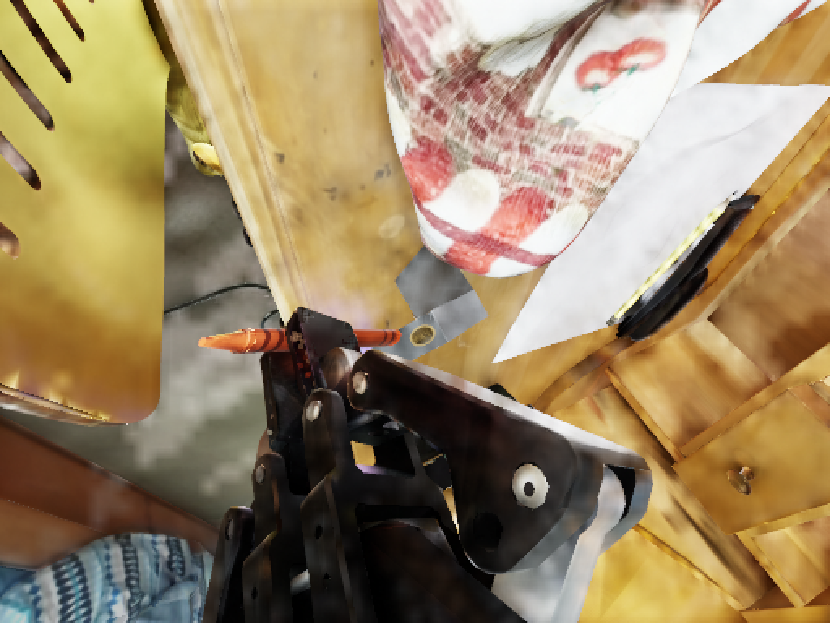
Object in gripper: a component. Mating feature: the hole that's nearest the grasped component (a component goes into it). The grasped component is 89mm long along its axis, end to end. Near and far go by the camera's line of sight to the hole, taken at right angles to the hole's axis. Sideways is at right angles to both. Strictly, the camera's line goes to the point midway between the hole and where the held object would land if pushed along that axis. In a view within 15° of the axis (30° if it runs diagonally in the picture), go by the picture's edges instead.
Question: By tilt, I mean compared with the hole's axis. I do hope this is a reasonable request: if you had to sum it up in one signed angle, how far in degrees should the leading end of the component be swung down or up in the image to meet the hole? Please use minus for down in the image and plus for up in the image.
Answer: +15°
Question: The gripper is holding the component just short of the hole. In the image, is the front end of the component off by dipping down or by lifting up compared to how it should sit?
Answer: down
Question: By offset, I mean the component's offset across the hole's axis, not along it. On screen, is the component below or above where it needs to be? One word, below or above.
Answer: above
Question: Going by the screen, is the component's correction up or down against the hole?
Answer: The correction is down on the screen.
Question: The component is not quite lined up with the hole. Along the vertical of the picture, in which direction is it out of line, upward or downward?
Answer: Upward
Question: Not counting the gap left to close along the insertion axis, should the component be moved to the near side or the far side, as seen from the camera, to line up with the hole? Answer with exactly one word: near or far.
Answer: near
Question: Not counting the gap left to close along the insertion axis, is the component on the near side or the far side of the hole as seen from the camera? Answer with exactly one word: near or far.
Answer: far
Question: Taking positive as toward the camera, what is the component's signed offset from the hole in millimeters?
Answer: -4.4 mm
